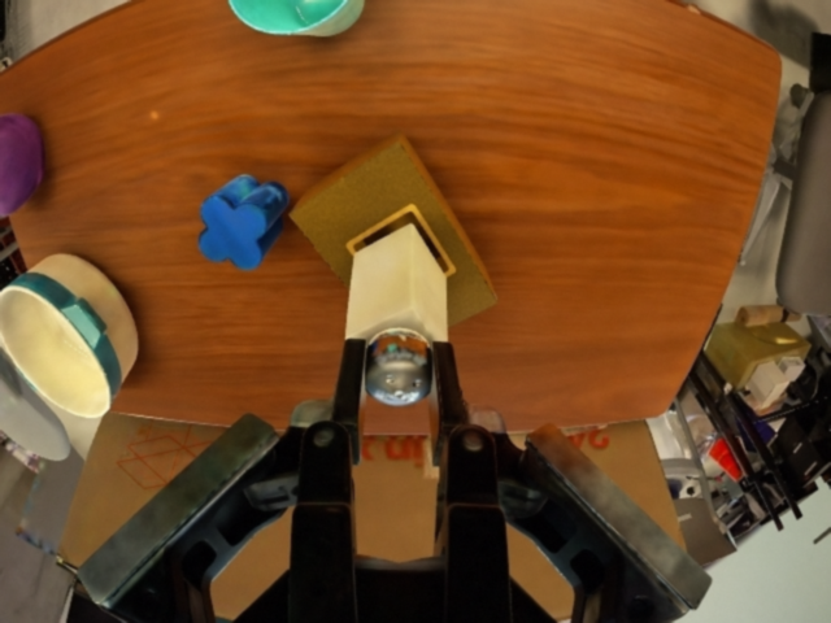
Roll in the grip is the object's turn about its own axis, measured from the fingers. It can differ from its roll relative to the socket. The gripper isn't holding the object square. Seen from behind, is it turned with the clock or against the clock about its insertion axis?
It's turned against the clock.

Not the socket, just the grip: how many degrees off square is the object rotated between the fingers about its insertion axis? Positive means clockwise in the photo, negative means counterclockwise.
-34°

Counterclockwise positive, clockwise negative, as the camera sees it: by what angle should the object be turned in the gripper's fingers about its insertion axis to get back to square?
-34°

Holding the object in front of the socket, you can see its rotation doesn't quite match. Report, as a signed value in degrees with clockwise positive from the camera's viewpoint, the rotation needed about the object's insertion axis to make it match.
-2 degrees

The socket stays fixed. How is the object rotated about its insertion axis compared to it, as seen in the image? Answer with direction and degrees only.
clockwise 2 degrees

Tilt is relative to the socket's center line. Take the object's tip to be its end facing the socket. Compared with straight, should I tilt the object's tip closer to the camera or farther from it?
Farther from the camera.

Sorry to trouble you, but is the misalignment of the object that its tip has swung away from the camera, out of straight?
No

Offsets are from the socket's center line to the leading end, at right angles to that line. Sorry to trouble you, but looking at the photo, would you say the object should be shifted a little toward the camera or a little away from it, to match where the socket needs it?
toward

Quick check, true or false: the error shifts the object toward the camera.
False
